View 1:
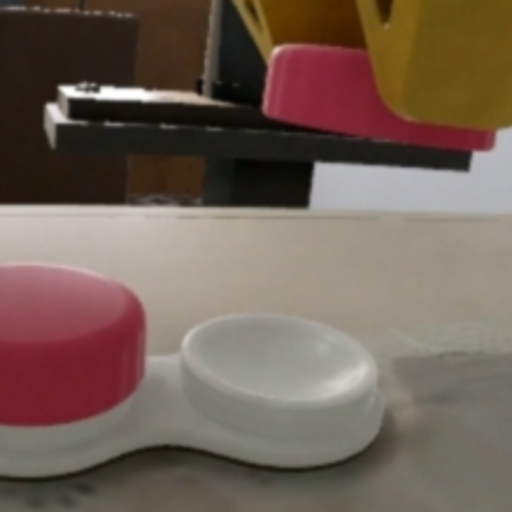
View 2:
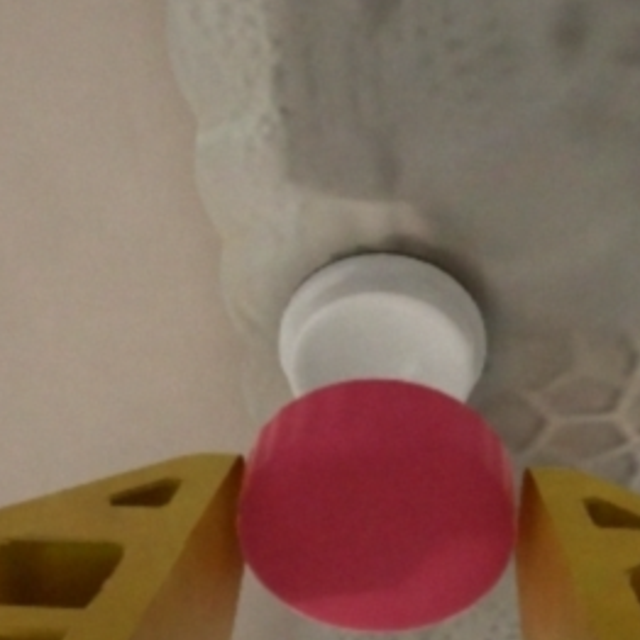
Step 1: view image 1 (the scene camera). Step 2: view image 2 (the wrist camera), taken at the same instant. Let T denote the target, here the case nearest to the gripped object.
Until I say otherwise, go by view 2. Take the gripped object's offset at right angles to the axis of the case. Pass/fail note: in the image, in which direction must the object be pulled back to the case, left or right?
Left
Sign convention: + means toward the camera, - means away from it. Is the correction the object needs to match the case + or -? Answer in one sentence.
The correction is -.
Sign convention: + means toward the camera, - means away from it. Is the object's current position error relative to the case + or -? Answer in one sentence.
The error is +.
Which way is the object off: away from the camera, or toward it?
toward
